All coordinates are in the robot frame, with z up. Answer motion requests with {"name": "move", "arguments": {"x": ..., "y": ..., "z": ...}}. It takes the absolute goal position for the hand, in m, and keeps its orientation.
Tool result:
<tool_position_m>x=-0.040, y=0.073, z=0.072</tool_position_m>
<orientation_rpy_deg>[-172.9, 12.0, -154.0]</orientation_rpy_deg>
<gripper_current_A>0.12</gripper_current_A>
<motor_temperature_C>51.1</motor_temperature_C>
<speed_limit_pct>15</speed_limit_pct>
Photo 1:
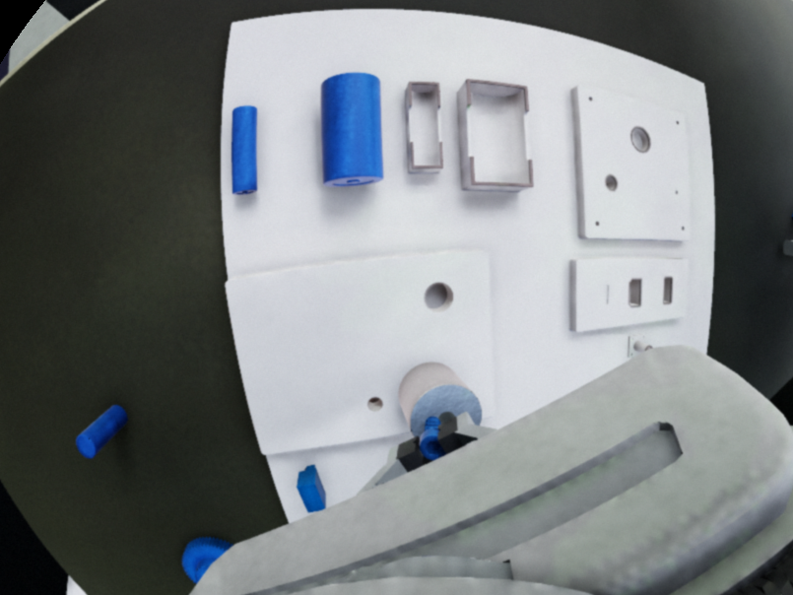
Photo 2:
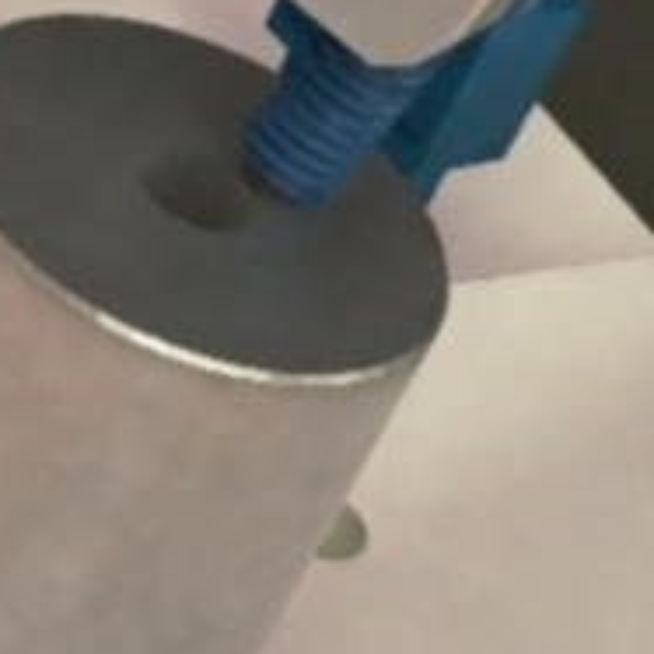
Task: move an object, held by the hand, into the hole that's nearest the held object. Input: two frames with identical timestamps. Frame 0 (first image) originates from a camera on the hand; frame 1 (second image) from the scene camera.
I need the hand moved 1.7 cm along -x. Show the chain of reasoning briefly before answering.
Now at x=-0.040, y=0.073, z=0.072
Move by x=-0.017, y=0.000, z=0.000
x: -0.040 - 0.017 = -0.057
y: 0.073 + 0.000 = 0.073
z: 0.072 + 0.000 = 0.072
Final answer: {"name": "move", "arguments": {"x": -0.057, "y": 0.073, "z": 0.072}}

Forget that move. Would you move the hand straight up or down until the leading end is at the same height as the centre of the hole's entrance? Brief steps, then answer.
Now at x=-0.040, y=0.073, z=0.072
Move by x=0.000, y=0.000, z=-0.001
x: -0.040 + 0.000 = -0.040
y: 0.073 + 0.000 = 0.073
z: 0.072 - 0.001 = 0.071
Final answer: {"name": "move", "arguments": {"x": -0.040, "y": 0.073, "z": 0.071}}
